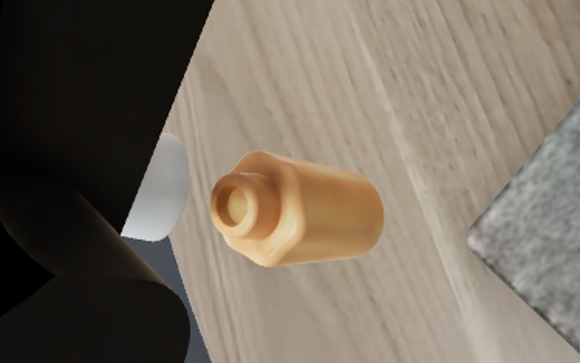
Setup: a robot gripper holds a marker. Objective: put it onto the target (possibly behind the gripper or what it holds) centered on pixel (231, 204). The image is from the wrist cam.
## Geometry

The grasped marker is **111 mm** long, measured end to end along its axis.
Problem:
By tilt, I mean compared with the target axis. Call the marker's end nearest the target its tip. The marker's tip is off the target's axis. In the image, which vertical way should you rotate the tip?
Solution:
Up
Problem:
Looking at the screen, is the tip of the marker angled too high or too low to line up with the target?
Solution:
Too low
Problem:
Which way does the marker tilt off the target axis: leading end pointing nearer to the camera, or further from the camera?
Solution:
nearer
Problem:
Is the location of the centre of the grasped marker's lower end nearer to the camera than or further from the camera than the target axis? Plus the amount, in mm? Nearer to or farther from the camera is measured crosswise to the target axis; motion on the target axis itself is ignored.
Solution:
further, 3.3 mm
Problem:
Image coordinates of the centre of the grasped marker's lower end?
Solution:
[160, 186]
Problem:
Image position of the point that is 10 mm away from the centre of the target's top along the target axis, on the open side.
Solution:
[185, 201]
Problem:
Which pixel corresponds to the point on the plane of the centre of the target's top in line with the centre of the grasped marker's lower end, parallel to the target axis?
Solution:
[217, 192]
